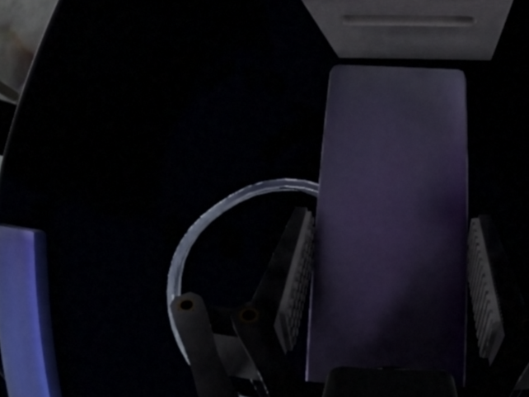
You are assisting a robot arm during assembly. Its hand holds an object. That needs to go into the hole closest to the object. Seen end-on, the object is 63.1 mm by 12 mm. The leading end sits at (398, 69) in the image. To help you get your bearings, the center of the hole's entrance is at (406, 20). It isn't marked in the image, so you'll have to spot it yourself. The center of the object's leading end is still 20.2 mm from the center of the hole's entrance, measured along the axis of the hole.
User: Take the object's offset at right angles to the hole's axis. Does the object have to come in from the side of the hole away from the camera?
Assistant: Yes
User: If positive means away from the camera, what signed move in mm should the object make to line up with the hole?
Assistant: -11.1 mm
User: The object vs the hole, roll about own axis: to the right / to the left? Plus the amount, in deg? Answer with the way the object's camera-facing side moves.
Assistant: right, 5°
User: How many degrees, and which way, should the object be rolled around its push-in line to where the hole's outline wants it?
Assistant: 5° counterclockwise.
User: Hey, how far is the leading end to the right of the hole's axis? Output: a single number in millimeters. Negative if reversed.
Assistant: -2.9
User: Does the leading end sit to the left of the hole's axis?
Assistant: yes
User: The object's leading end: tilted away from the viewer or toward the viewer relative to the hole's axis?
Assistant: away
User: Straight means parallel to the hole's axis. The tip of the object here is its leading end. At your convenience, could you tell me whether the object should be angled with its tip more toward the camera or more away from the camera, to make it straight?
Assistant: Toward
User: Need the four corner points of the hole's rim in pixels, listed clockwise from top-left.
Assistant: (335, 15), (477, 16), (475, 26), (340, 25)
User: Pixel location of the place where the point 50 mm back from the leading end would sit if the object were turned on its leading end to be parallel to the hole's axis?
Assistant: (393, 177)
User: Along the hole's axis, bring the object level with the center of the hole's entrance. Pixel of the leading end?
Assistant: (400, 29)
